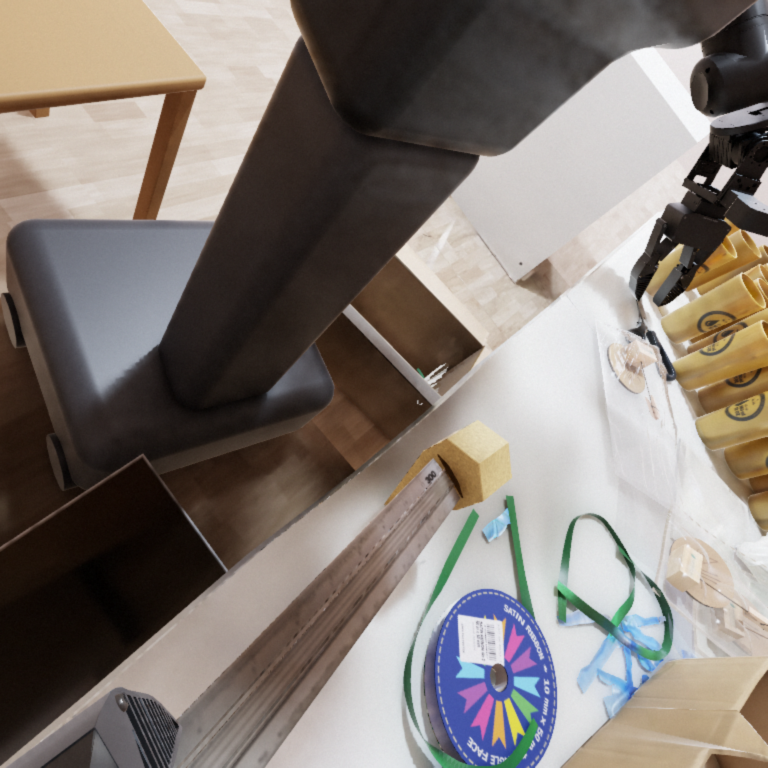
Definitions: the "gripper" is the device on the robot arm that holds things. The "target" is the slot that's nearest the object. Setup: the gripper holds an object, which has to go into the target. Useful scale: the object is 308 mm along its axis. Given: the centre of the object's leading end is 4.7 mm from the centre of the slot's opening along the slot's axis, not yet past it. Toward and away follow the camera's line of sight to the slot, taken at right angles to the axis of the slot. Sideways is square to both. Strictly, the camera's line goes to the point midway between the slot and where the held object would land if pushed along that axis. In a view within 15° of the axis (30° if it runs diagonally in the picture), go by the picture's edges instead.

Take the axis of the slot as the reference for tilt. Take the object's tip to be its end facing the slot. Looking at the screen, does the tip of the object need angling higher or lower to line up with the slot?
Lower
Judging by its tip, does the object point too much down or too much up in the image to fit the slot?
up
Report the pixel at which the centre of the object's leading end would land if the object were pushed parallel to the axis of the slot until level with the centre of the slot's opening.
(451, 474)
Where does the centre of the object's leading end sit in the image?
(447, 477)
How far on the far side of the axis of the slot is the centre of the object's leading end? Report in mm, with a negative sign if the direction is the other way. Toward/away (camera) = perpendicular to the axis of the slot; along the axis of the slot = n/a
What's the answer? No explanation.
-0.5
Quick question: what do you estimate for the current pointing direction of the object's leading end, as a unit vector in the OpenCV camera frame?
[0.46, -0.25, 0.85]
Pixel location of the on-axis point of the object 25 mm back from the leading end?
(433, 494)
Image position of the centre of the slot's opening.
(451, 475)
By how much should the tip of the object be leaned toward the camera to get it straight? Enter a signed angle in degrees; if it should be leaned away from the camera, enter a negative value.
15°
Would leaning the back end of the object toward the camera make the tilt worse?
Yes
